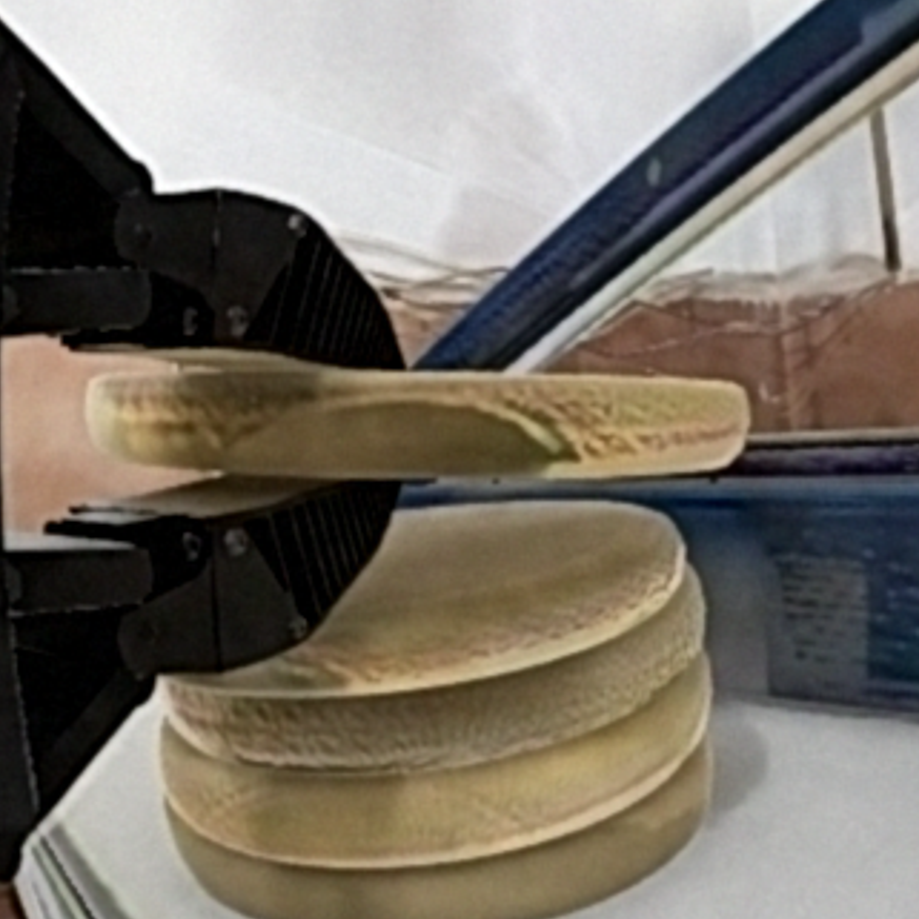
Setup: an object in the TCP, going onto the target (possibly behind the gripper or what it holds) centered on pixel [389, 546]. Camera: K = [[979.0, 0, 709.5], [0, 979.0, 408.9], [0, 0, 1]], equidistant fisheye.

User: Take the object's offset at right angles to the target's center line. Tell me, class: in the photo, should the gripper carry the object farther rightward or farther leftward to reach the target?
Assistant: It should carry it farther leftward.

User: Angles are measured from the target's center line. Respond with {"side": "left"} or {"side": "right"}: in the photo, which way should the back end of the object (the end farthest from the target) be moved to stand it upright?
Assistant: {"side": "left"}

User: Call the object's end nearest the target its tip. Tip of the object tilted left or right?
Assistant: Left

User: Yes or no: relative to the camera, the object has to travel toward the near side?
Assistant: No

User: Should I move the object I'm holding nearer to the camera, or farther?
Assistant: I should move it farther.

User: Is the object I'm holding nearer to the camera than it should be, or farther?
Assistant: It's nearer than it should be.
